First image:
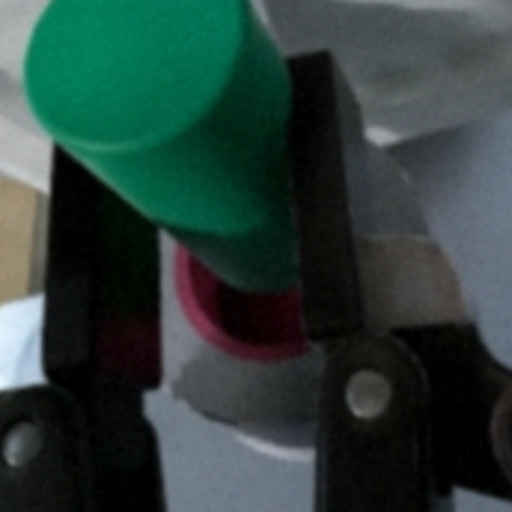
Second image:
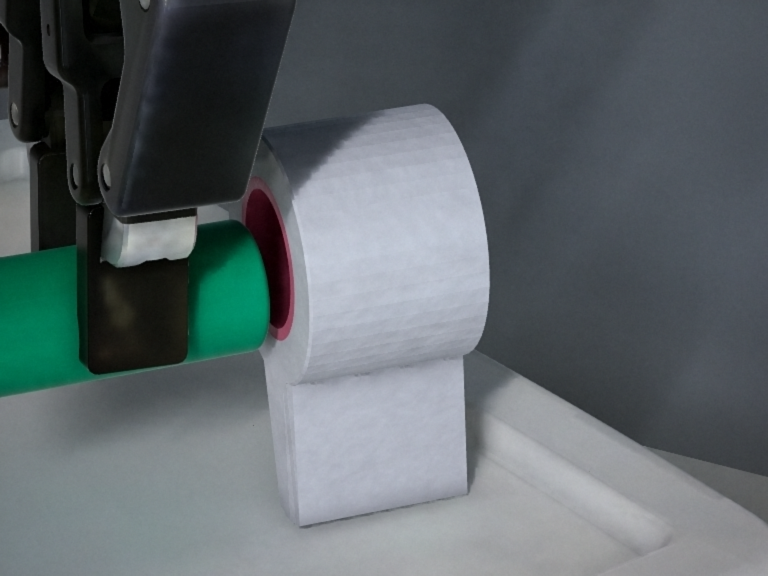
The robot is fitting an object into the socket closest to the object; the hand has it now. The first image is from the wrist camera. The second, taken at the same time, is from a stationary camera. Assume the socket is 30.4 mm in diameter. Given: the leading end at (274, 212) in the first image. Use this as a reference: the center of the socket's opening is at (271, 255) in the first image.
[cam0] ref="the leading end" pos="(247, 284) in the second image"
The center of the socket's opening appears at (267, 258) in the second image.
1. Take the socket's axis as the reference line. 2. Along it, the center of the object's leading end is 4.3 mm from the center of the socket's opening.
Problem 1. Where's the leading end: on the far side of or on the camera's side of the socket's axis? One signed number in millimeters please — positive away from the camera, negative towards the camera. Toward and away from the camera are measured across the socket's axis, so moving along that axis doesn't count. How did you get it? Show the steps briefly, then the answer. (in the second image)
The second image: leading end at (247, 284), socket at (267, 258)
The first image: leading end at (274, 212), socket at (271, 255)
Let g be the gap along the axis, d the offset away from the second image's camera, and s the offset downward in the second image
s ≈ 4.7 mm
In the second image it looks 5.3 mm out along the axis: 0.96 g + 0.28 d = 5.3
In the first image it looks 4.5 mm across the axis (right is positive): 1.0 d + 0.08 s = 4.5
Solving: g = 4.3 mm, d = 4.1 mm
=> 4.1
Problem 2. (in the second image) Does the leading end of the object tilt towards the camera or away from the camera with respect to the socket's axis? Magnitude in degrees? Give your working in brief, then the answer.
If it were straight, the object would be seen about 74° from end-on
It's seen about 70° from end-on
Its back end leans 74 - 70 = 4° towards the camera, so its leading end points away from the camera
=> 4° away
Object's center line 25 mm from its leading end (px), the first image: (229, 157)
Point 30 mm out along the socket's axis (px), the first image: (227, 188)
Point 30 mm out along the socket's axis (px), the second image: (132, 281)
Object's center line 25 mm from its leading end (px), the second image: (137, 303)
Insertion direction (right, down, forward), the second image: [0.94, -0.16, 0.31]
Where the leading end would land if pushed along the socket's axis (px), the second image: (265, 281)
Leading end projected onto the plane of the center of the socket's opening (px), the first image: (280, 220)
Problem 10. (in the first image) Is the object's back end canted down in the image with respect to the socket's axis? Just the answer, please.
Yes
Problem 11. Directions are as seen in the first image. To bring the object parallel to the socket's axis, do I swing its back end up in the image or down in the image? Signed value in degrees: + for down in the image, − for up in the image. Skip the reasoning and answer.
-2
